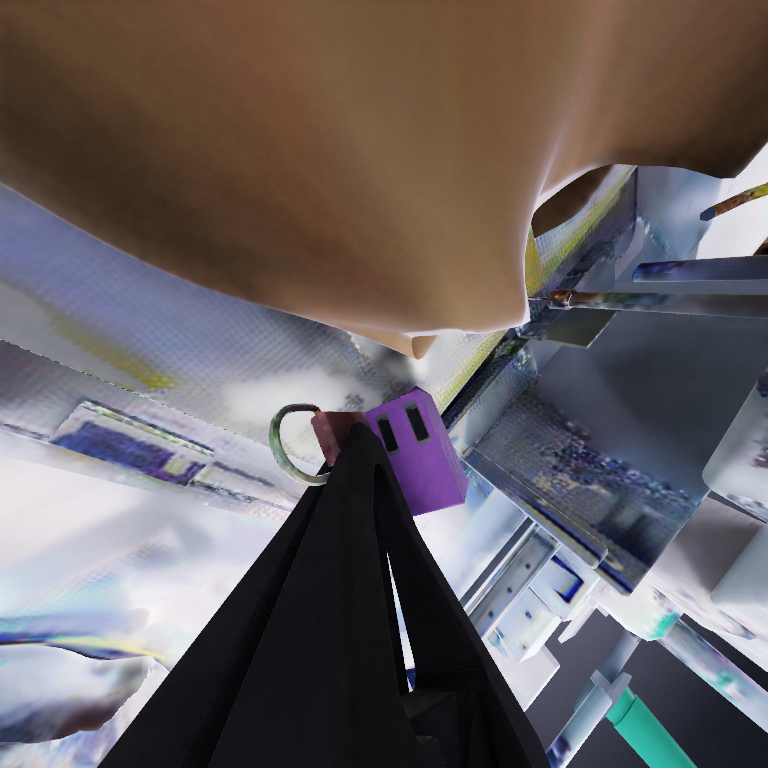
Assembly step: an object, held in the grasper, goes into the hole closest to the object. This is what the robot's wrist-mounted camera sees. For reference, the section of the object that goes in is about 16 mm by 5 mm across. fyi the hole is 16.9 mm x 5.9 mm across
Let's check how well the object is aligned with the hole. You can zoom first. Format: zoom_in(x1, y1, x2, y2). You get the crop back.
zoom_in(230, 290, 440, 500)
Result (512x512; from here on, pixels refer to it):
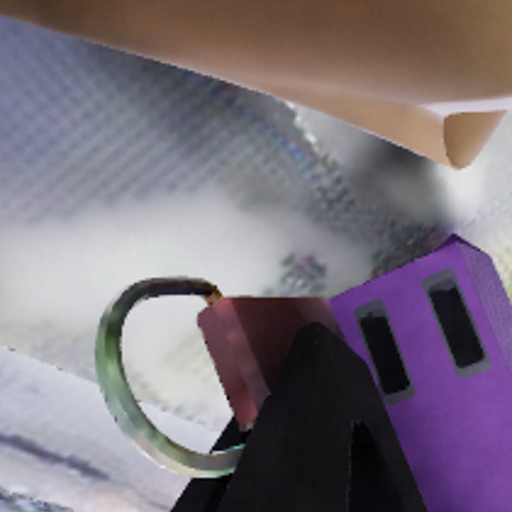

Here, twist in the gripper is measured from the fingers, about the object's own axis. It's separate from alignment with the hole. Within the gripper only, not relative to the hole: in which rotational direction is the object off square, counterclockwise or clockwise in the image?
Counterclockwise

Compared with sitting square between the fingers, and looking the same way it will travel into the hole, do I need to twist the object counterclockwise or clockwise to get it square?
clockwise

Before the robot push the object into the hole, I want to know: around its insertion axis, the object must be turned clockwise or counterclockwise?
Clockwise

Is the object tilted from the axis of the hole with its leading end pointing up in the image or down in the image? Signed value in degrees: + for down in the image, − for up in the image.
-1

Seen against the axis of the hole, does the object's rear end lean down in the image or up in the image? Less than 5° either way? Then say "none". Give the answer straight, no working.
none
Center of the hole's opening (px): [383, 351]
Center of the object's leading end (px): [335, 342]
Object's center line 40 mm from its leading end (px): [157, 376]
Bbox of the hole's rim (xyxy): [358, 306, 411, 396]
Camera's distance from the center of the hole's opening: 11.5 cm
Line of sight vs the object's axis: 28°
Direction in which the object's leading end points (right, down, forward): [0.39, 0.10, 0.92]
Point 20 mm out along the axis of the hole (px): [339, 360]
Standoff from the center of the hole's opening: 21.3 mm
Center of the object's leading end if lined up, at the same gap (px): [336, 360]
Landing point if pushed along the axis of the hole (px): [383, 336]
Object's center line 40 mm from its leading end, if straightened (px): [158, 366]
